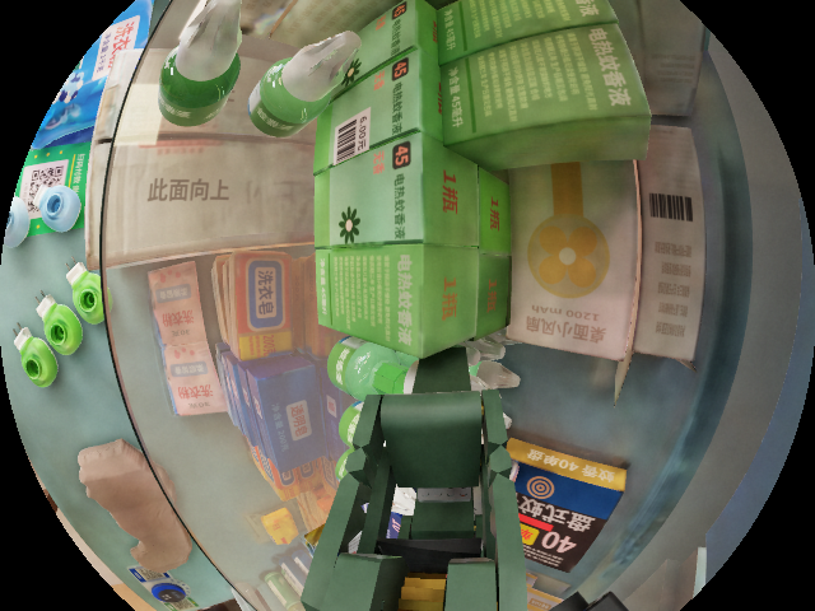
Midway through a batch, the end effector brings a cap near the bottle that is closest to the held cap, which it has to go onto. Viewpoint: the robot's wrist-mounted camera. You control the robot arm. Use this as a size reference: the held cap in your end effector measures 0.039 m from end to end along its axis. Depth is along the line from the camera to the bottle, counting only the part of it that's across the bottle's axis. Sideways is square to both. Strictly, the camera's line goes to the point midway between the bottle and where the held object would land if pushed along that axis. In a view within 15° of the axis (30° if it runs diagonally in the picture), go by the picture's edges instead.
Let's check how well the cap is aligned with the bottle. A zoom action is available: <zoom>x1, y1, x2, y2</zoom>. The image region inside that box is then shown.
<zoom>340, 300, 470, 430</zoom>
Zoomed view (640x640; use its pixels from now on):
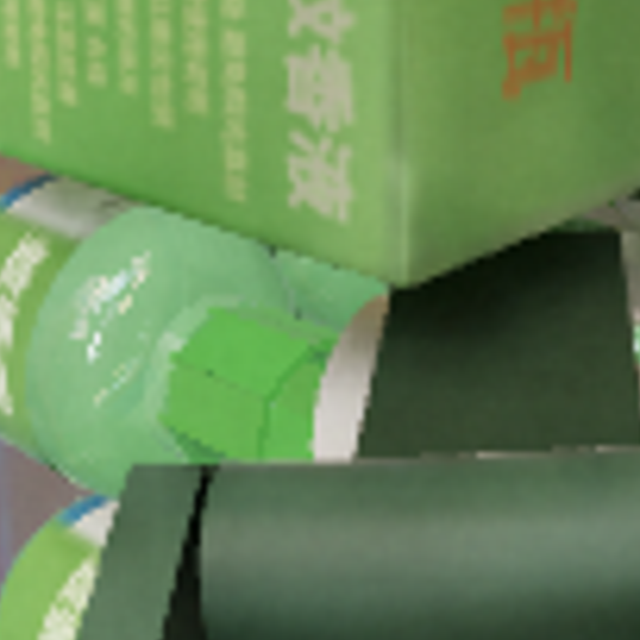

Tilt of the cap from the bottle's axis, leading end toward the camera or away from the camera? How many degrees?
toward, 9°

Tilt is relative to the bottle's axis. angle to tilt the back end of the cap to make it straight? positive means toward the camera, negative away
+9°

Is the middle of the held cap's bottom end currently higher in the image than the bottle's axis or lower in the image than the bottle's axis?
higher

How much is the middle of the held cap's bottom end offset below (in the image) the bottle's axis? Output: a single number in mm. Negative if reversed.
-4

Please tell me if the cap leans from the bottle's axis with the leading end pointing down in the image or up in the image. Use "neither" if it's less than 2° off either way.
down

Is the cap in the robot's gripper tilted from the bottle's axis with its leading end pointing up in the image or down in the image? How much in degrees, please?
down, 9°

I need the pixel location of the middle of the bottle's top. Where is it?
(319, 423)

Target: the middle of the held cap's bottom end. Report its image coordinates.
(372, 408)

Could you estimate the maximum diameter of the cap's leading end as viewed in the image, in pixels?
235 px

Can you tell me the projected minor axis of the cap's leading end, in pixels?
108 px

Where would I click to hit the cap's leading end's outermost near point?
(319, 382)

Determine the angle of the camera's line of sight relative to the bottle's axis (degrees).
52°

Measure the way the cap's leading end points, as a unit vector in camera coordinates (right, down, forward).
[-0.86, -0.05, 0.51]

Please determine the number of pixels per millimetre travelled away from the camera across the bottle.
5.3

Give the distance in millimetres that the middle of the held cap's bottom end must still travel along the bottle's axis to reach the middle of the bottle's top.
6 mm

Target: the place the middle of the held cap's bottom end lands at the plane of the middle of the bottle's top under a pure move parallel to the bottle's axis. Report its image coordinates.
(332, 392)

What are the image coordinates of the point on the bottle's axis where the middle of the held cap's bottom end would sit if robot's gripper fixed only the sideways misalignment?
(360, 440)
